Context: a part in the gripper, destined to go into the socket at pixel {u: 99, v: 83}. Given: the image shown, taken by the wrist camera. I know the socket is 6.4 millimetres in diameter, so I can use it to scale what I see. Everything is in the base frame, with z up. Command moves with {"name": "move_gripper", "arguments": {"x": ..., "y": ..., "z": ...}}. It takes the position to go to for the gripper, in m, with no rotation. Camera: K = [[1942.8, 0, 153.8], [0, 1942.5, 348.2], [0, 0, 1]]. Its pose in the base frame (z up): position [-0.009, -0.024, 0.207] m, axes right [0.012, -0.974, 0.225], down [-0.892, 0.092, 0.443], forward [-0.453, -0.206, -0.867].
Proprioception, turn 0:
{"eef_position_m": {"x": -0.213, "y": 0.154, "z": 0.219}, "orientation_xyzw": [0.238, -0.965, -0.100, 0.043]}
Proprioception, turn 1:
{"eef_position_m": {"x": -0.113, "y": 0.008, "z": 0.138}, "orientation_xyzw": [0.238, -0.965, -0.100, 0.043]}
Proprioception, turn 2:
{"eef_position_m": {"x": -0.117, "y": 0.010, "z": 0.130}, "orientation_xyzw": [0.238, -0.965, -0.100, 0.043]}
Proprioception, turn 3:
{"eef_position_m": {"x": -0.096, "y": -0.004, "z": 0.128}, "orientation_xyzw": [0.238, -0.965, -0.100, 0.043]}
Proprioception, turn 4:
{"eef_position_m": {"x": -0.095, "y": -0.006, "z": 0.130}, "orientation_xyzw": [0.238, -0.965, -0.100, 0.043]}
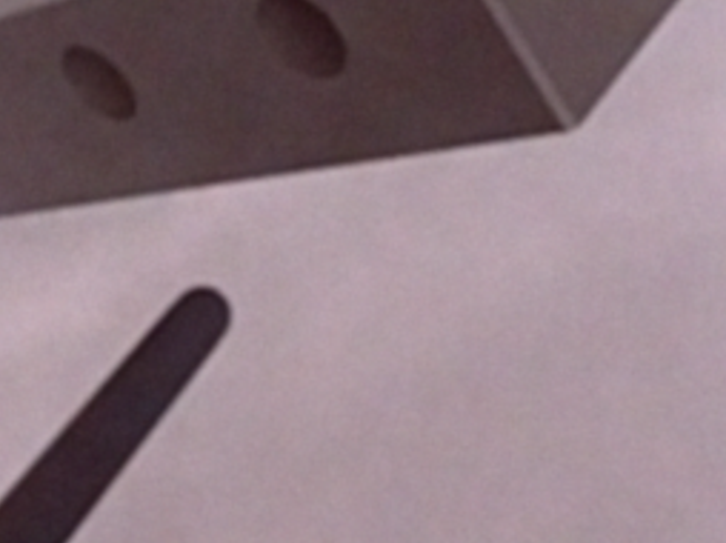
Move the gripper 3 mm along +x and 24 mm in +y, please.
{"name": "move_gripper", "arguments": {"x": -0.092, "y": 0.018, "z": 0.130}}
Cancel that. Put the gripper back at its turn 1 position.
{"name": "move_gripper", "arguments": {"x": -0.113, "y": 0.008, "z": 0.138}}
